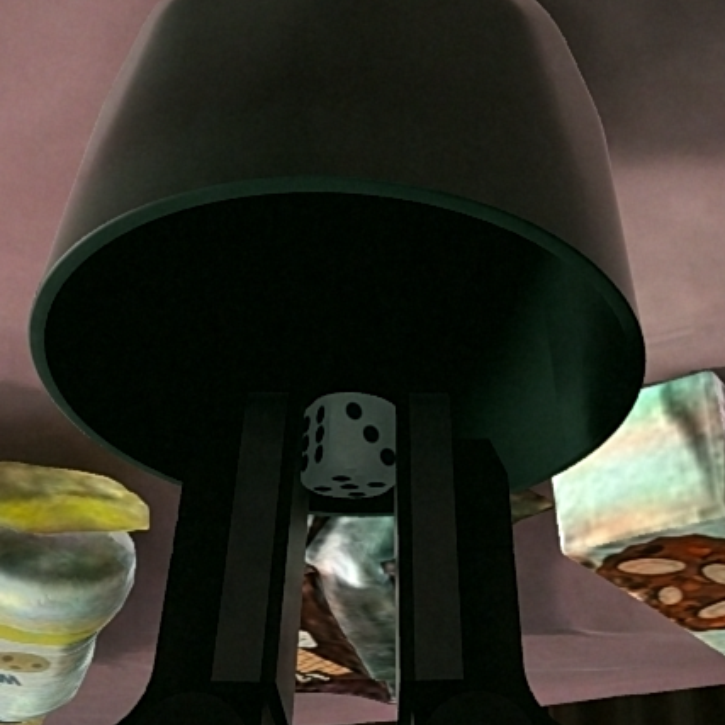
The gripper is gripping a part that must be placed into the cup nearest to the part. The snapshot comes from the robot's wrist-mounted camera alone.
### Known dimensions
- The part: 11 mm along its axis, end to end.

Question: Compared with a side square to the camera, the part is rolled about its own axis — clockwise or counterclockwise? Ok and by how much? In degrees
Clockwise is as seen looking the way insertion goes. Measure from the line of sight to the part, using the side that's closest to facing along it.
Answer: clockwise, 27°
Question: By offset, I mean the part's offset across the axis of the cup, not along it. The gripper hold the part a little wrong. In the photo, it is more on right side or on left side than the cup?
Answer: Right side
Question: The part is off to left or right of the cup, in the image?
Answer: Right
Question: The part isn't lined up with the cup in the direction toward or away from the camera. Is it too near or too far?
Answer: Too far
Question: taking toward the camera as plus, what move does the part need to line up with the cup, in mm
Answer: +0.9 mm
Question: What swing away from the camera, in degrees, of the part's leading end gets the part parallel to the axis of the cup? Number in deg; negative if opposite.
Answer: 10
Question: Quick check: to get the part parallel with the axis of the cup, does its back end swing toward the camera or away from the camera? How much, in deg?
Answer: toward, 10°
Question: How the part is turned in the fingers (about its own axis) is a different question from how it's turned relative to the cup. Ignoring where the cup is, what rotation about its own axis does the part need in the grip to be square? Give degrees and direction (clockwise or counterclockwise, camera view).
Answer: 30° counterclockwise
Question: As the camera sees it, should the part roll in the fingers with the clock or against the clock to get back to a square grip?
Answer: against the clock
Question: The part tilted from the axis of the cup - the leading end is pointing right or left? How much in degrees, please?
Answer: left, 2°
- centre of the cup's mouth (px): (343, 390)
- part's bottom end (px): (351, 406)
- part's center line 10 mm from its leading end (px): (349, 481)
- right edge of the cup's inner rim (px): (621, 406)
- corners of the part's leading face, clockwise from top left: (295, 411), (333, 385), (408, 401), (367, 426)
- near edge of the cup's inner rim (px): (353, 192)
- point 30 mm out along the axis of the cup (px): (329, 616)
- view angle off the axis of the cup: 58°
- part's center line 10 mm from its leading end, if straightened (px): (347, 476)
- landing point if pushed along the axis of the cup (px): (352, 395)
